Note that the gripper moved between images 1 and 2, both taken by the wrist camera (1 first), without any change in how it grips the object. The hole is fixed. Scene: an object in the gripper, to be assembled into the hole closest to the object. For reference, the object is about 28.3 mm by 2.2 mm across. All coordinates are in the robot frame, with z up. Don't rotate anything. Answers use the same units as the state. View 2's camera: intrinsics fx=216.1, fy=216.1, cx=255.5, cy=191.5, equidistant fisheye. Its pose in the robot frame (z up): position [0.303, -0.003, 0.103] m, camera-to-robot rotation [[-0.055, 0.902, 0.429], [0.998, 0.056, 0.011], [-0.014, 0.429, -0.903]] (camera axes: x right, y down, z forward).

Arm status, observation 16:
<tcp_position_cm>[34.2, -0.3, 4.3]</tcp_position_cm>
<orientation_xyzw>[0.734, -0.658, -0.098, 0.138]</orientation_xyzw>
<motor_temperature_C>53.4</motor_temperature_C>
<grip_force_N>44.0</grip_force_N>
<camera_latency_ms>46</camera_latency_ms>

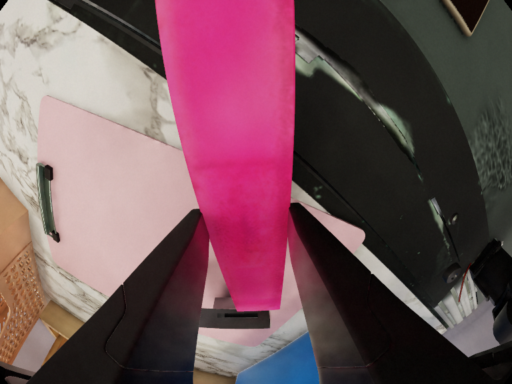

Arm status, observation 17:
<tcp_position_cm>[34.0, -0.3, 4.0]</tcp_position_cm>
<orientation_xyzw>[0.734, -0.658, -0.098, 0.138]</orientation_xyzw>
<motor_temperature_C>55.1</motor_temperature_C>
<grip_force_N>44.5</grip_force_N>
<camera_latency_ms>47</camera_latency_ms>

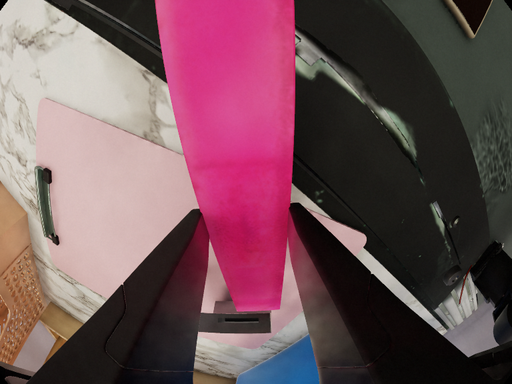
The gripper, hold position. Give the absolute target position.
[34.0, -0.3, 4.0]
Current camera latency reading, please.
47 ms
